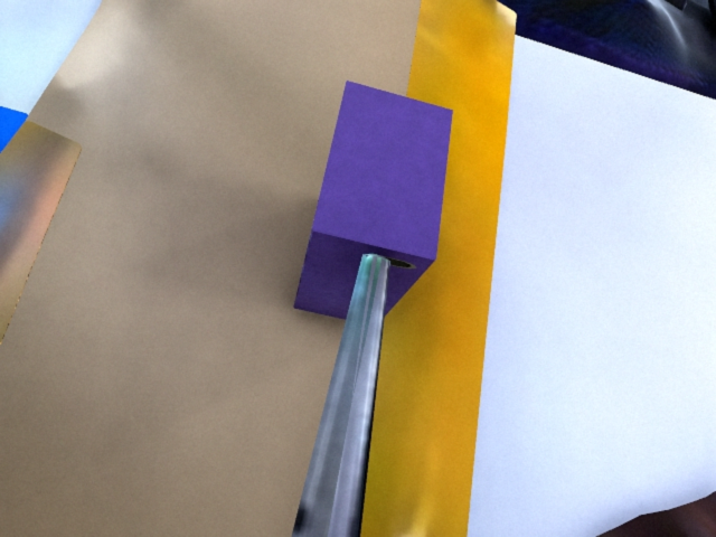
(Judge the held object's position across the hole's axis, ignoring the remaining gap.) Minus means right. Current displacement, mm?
4.0 mm
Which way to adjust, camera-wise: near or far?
Far.
